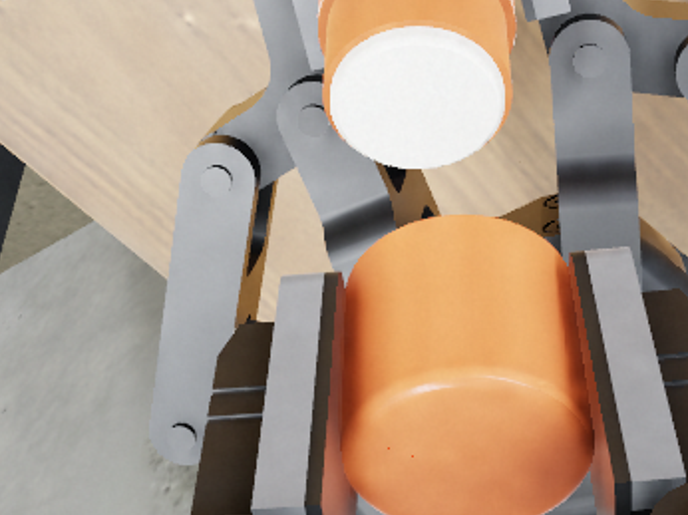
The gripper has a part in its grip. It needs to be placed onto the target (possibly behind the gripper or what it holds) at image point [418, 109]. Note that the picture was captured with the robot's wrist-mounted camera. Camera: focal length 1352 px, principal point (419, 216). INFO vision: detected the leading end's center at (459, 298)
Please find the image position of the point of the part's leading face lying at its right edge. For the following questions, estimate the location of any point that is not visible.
(573, 294)
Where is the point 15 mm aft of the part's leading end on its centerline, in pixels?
(464, 394)
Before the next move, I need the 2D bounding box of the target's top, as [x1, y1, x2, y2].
[331, 40, 505, 173]
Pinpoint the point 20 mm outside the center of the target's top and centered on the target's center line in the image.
(421, 218)
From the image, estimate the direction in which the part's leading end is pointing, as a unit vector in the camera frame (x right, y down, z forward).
[-0.02, -0.66, 0.75]
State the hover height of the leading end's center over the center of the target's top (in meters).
0.026 m
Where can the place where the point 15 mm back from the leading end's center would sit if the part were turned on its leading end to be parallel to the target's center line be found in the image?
(464, 398)
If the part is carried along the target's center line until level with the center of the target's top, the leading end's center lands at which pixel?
(451, 153)
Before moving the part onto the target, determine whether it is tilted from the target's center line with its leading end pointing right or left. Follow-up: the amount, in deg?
0°
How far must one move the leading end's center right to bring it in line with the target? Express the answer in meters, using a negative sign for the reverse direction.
-0.004
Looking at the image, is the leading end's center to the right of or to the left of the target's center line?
right
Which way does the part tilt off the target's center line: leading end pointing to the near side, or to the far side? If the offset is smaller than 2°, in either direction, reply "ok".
far side
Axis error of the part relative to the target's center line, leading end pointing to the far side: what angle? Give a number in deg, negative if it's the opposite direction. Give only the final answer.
3
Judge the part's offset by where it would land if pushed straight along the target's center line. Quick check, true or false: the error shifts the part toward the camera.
False
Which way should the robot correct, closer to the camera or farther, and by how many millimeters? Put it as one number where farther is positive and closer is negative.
-8 mm
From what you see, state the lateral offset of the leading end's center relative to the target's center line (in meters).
0.009 m
